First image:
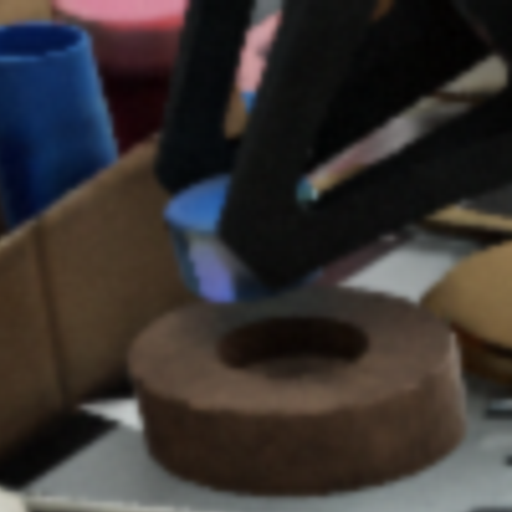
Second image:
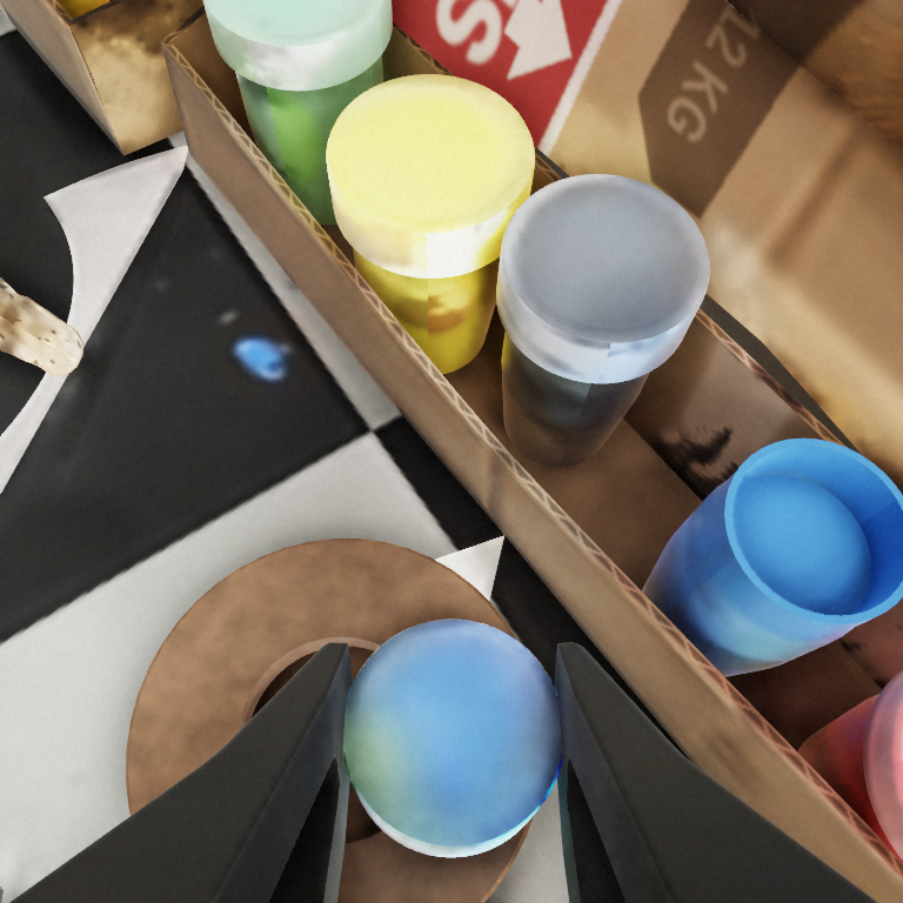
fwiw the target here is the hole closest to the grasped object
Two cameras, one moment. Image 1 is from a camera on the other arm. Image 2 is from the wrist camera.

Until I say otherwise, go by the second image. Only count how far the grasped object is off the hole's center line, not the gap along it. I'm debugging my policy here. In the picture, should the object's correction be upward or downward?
Upward

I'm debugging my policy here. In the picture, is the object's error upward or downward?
Downward

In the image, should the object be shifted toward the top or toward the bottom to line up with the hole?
Toward the top

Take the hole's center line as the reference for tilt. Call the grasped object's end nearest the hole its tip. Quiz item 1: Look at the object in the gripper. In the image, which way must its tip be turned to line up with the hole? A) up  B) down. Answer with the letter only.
A

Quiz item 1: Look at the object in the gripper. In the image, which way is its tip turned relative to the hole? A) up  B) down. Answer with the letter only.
B

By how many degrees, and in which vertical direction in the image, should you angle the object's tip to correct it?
6° up

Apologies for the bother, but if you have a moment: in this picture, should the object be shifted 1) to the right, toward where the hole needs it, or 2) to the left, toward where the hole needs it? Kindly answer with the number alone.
2
